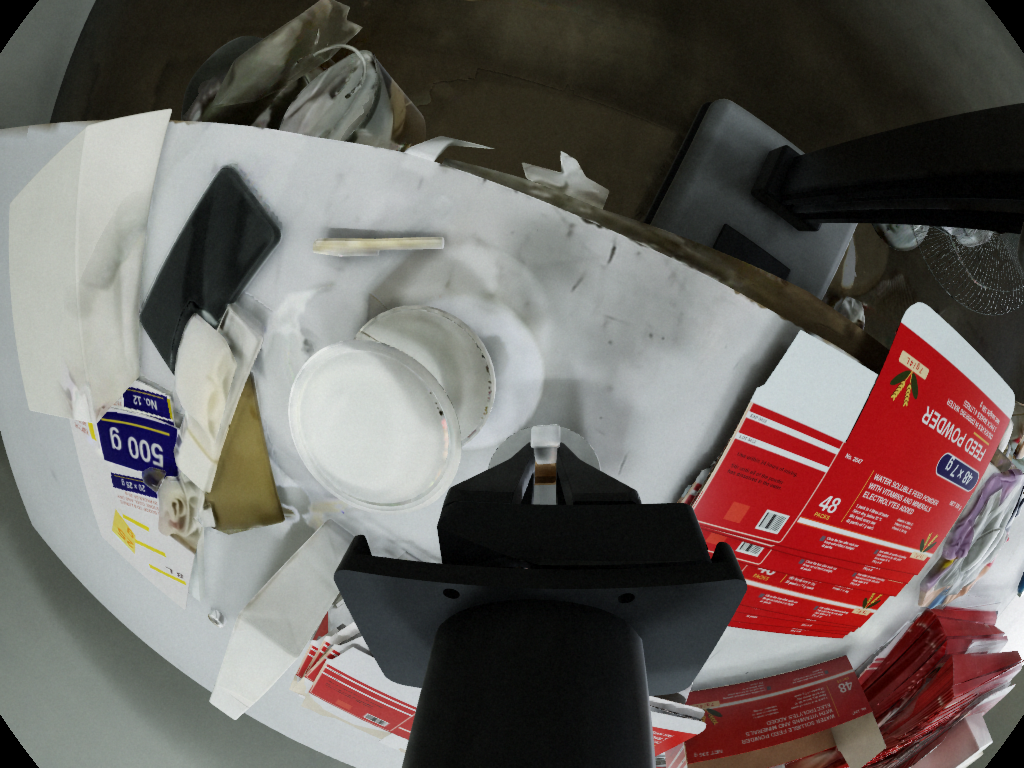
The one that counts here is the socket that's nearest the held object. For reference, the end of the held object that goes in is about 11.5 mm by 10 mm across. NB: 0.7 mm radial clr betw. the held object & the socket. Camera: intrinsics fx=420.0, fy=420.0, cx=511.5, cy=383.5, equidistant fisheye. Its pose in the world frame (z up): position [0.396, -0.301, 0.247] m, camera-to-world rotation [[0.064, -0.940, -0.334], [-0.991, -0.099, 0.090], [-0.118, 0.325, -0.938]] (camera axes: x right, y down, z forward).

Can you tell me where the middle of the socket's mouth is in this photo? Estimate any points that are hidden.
(543, 473)
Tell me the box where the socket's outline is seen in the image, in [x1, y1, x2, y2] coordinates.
[530, 463, 556, 483]
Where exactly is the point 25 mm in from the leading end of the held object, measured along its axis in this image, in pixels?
(544, 436)
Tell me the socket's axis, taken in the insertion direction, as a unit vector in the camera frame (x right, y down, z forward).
[0.12, 0.60, 0.79]
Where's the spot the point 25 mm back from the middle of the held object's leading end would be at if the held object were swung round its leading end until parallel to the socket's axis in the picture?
(543, 428)
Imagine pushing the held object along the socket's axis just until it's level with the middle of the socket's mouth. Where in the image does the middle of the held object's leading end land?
(548, 471)
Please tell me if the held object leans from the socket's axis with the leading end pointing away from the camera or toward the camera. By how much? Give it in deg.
away, 9°
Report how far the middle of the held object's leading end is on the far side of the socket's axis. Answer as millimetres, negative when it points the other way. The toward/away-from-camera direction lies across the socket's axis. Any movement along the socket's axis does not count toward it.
0.4
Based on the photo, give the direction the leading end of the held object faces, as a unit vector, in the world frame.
[-0.73, -0.07, -0.68]
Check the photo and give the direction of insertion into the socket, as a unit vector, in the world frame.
[-0.82, -0.11, -0.56]
